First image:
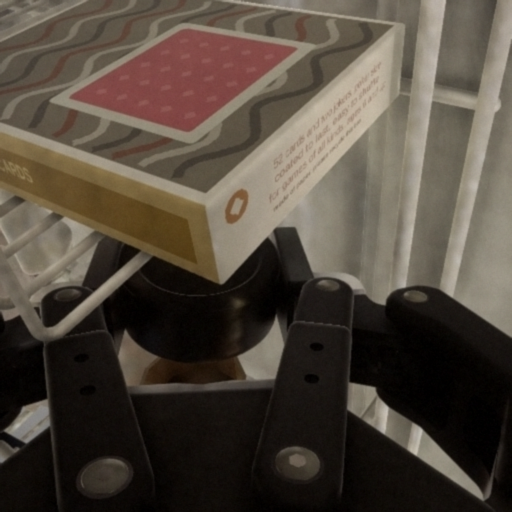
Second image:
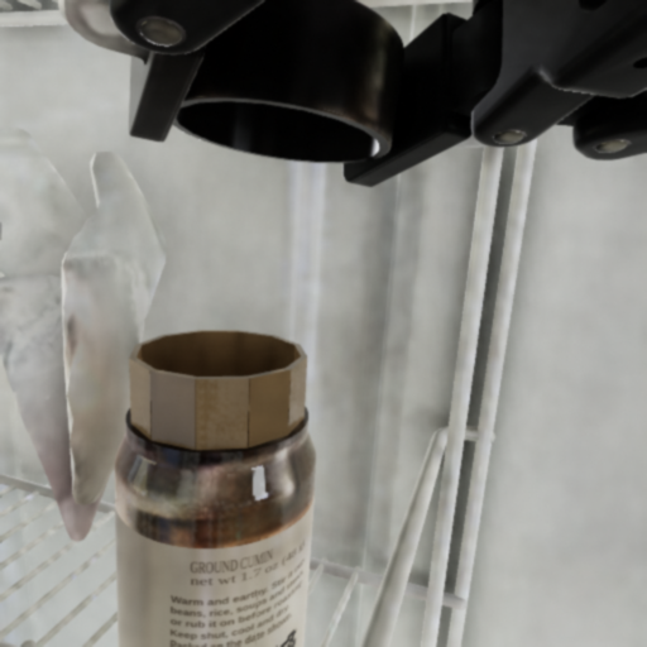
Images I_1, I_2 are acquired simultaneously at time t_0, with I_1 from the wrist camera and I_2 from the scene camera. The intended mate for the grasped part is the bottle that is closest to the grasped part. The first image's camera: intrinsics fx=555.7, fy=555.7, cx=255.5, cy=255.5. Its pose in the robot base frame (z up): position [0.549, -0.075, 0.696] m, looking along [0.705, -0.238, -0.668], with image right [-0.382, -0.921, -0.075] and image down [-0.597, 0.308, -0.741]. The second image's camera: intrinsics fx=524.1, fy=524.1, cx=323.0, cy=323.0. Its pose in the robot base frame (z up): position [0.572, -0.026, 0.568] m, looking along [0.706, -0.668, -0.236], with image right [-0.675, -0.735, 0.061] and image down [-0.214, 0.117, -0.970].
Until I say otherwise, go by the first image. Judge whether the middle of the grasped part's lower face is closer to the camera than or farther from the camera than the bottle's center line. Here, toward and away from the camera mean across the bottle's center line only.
closer

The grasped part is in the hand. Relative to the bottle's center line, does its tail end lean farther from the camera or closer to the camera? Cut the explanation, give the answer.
farther

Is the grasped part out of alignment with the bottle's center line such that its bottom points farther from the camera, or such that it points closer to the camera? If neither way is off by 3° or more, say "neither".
closer
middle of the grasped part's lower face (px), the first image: (199, 307)
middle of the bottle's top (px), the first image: (191, 383)
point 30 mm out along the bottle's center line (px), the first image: (177, 328)
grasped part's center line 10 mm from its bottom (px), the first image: (199, 280)
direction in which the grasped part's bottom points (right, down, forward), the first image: [-0.04, 0.81, 0.58]
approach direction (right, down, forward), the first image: [0.08, 0.74, 0.67]
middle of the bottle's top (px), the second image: (221, 350)
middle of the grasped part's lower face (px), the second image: (279, 136)
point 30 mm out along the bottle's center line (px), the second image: (223, 213)
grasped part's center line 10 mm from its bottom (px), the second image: (285, 85)
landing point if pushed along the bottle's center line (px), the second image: (270, 356)
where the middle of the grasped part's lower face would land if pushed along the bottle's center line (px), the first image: (218, 397)

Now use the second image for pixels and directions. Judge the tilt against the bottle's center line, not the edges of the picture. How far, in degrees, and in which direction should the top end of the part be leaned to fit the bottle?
5° to the left
